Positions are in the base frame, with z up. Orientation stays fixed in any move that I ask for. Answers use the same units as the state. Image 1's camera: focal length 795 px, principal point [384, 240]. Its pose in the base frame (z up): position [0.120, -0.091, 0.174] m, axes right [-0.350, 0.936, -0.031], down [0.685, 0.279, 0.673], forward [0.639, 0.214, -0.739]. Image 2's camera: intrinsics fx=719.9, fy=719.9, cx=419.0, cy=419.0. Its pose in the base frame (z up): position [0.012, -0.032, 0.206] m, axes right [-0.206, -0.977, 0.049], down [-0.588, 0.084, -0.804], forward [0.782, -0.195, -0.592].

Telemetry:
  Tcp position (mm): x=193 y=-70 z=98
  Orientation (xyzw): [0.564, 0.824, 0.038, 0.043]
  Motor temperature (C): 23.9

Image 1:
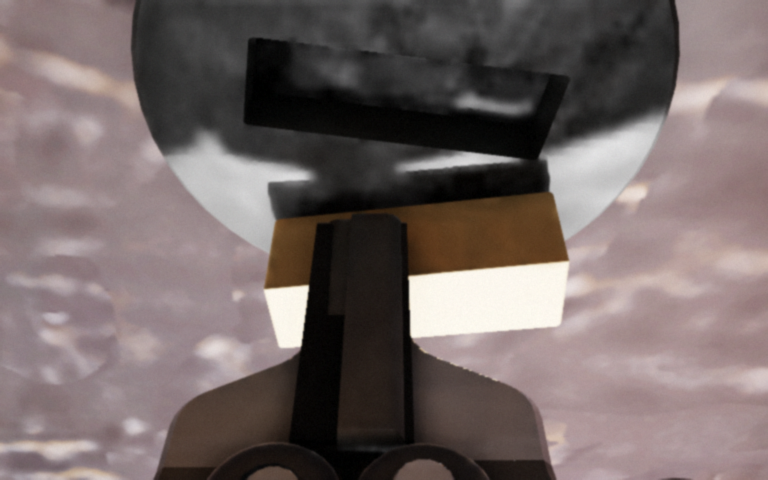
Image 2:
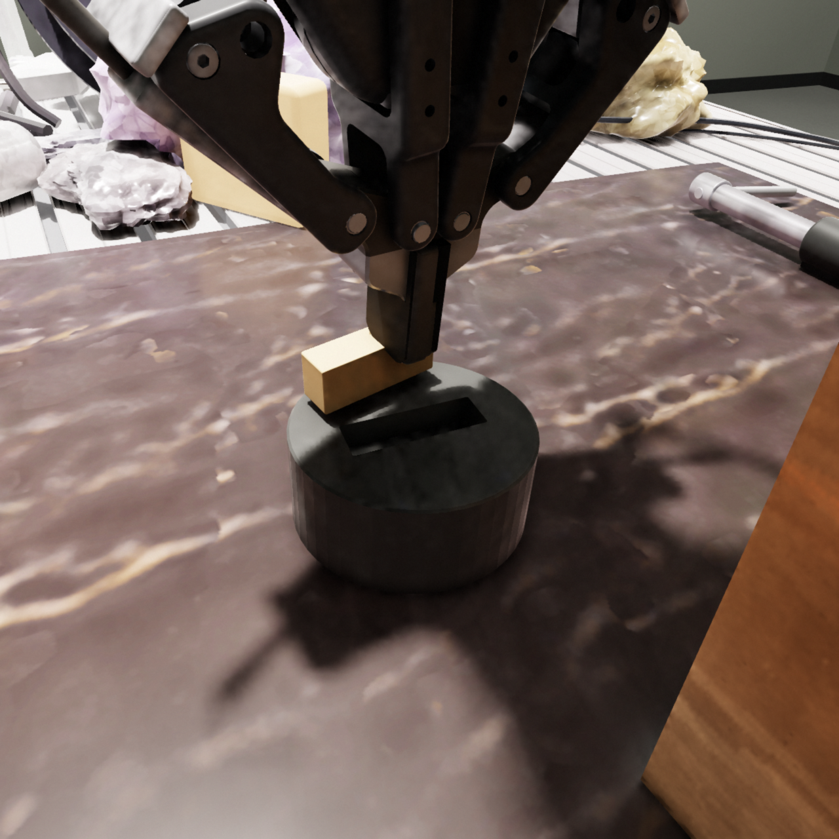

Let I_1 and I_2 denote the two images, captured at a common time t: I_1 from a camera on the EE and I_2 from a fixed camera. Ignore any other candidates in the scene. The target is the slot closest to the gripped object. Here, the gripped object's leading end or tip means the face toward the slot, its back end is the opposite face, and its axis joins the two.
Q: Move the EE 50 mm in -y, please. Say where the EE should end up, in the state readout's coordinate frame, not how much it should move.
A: x=193 y=-120 z=98

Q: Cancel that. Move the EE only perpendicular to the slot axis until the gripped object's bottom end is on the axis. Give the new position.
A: x=173 y=-80 z=98
